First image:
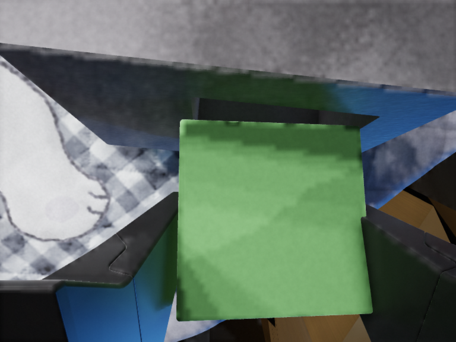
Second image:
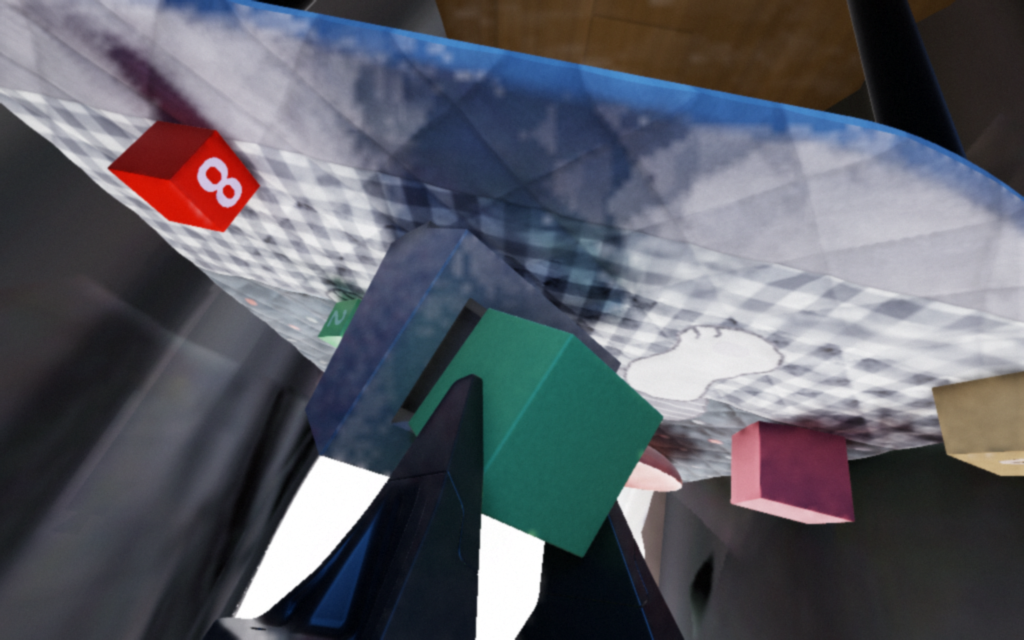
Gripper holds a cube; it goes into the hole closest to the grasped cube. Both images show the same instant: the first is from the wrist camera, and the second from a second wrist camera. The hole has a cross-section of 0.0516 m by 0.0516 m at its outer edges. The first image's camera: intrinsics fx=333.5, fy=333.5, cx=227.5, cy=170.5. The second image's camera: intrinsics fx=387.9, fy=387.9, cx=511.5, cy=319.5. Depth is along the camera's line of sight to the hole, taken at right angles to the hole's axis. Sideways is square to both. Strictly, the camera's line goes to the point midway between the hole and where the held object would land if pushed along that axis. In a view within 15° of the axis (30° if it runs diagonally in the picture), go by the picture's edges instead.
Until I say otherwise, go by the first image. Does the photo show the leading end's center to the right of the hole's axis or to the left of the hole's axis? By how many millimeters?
Left, 4.6 mm
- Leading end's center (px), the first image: [254, 144]
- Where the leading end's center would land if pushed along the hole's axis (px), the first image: [255, 131]
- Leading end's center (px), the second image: [496, 395]
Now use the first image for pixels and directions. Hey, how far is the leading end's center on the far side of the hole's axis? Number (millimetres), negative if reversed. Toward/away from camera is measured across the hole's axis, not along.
-0.5
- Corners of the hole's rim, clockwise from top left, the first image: [190, 96], [380, 116], [317, 155], [195, 143]
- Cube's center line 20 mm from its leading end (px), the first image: [255, 203]
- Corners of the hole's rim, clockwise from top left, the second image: [469, 297], [554, 359], [493, 465], [390, 423]
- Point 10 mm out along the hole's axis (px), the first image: [267, 161]
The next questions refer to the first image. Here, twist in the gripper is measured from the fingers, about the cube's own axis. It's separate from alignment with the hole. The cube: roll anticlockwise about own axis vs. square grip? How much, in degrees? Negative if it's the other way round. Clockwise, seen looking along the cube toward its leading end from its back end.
-5
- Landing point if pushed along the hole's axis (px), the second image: [491, 391]
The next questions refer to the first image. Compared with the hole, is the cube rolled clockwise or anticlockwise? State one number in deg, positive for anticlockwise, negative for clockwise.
-3
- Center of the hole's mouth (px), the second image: [482, 387]
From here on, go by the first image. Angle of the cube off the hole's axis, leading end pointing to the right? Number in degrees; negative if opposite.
-5
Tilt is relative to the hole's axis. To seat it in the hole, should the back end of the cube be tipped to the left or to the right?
left
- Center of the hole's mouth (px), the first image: [268, 132]
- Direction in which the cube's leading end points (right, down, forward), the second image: [-0.49, -0.16, 0.86]
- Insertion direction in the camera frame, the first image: [0.08, -0.98, 0.16]
